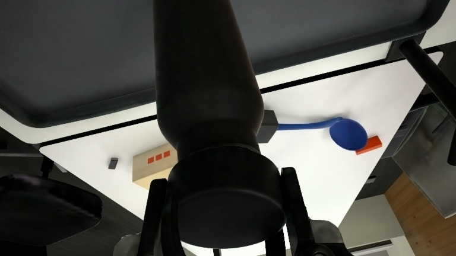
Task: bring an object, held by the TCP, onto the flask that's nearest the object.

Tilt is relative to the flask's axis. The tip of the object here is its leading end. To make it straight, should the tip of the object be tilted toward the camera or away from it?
The tip should be tilted 10.4° toward the camera.
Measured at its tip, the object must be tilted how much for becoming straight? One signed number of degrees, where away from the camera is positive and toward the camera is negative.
-10.4°
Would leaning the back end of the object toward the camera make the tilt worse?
Yes
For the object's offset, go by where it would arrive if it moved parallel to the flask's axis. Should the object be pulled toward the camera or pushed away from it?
pushed
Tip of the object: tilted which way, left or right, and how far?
6.7° to the right
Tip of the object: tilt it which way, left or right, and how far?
6.7° to the left
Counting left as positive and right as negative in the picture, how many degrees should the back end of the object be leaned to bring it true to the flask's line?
-6.7°
